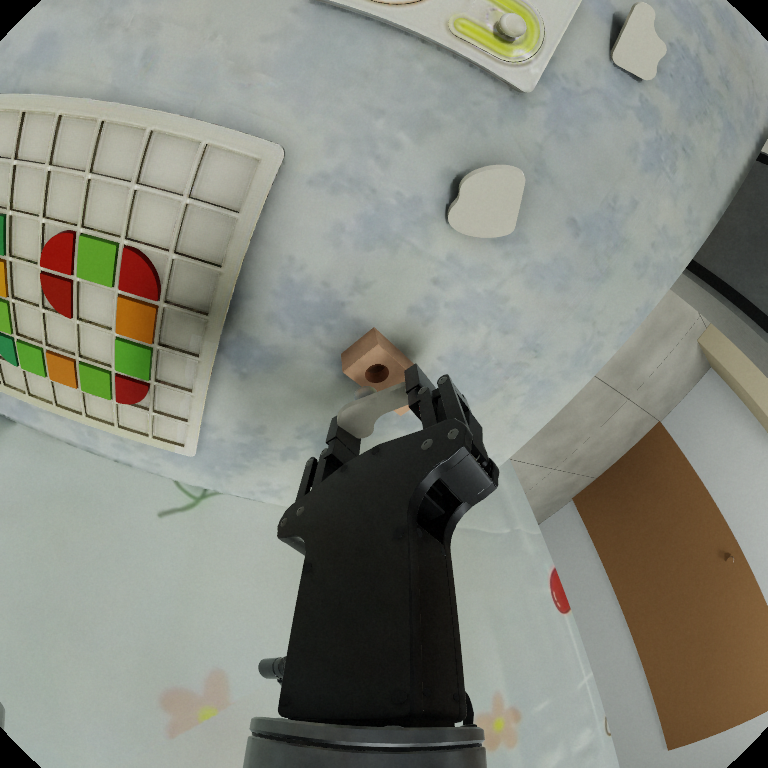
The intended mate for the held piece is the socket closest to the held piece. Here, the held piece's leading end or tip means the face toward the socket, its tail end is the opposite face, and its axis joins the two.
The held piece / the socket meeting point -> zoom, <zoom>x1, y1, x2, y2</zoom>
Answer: <zoom>300, 340, 410, 450</zoom>
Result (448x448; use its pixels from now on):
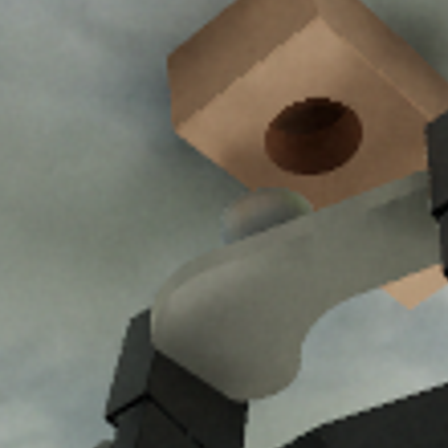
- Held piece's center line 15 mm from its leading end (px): (280, 292)
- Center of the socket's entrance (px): (313, 137)
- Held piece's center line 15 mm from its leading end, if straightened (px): (278, 291)
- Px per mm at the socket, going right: 7.1
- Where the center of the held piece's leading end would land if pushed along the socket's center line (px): (251, 131)
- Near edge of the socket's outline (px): (307, 99)
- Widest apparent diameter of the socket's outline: 100 px
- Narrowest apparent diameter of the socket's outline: 76 px
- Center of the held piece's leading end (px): (264, 209)
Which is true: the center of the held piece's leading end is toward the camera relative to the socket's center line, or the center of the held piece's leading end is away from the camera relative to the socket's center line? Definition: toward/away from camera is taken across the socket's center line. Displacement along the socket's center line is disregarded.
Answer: Toward
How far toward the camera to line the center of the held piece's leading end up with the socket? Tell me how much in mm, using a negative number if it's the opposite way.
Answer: -3.3
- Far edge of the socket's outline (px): (320, 174)
